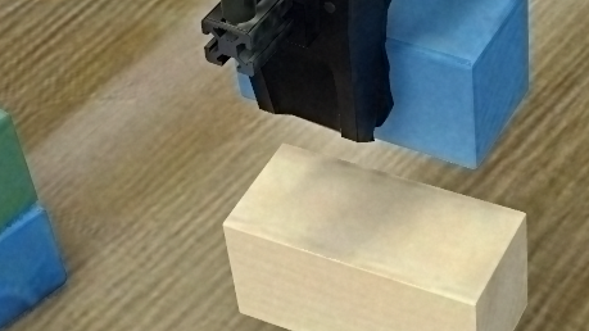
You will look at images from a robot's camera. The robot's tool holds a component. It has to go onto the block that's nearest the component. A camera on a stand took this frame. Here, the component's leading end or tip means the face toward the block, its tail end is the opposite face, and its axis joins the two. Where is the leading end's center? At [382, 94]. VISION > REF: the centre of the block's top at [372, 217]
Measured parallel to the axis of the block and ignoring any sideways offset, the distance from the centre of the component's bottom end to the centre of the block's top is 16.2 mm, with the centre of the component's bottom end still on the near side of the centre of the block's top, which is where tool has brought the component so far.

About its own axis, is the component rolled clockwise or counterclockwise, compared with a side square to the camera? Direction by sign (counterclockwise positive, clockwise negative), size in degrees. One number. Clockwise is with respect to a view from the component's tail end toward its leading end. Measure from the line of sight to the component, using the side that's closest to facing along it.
-32
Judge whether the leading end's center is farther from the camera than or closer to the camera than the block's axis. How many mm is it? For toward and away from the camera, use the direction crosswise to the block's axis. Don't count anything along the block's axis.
farther, 23 mm
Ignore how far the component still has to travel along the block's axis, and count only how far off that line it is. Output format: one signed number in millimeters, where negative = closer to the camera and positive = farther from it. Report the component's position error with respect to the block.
23
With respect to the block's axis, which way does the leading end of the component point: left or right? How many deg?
right, 1°
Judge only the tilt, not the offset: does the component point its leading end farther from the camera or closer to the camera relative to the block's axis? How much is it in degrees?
farther, 1°
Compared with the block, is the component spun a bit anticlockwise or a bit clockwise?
clockwise
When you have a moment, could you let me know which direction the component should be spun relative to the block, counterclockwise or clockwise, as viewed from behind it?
Counterclockwise
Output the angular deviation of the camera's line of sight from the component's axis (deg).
50°
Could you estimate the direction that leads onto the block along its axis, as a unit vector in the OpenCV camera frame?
[0.10, 0.72, 0.68]
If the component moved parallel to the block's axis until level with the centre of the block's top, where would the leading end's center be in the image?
[386, 149]
